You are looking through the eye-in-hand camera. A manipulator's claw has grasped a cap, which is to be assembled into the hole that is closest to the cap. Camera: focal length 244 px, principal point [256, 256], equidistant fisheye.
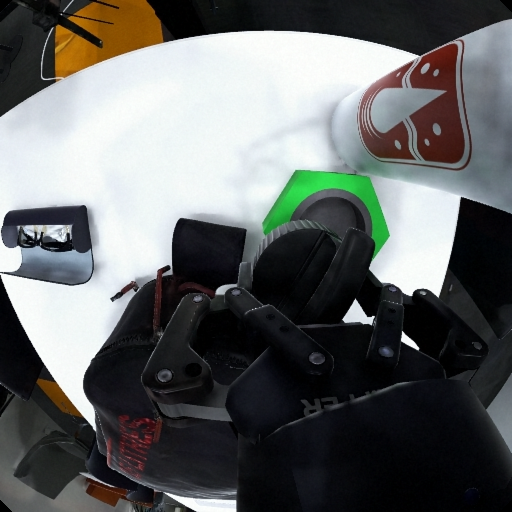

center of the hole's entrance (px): [332, 233]
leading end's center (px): [300, 264]
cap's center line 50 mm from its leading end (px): [315, 303]
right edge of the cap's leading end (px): [344, 264]
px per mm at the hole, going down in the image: 1.0
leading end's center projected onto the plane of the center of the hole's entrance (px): [290, 241]
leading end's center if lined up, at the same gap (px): [352, 254]

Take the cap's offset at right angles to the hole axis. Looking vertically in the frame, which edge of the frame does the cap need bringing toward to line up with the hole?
The top edge

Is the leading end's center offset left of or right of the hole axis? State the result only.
left

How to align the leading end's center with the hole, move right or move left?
right
